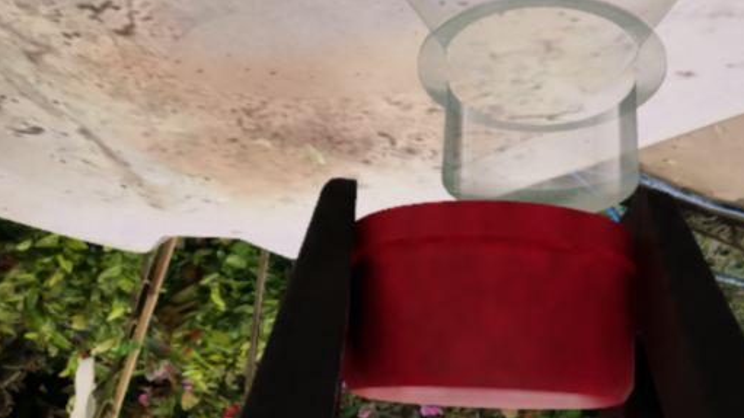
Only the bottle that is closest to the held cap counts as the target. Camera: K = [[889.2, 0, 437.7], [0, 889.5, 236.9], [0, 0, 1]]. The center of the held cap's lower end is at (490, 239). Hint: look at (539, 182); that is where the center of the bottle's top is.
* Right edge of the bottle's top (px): (639, 184)
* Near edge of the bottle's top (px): (542, 137)
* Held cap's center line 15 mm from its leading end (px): (486, 373)
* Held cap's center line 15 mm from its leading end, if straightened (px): (485, 370)
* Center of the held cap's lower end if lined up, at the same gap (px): (537, 270)
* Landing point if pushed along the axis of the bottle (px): (493, 145)
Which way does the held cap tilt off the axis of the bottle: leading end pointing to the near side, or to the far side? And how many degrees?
Near side, 7°
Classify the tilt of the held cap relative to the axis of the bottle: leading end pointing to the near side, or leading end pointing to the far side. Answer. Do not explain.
Near side
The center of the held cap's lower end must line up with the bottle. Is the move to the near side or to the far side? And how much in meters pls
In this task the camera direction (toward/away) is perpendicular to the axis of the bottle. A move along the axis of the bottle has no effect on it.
Far side, 0.0104 m
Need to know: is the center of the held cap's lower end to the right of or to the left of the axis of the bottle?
Left
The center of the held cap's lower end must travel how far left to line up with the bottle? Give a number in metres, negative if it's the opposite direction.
-0.0057
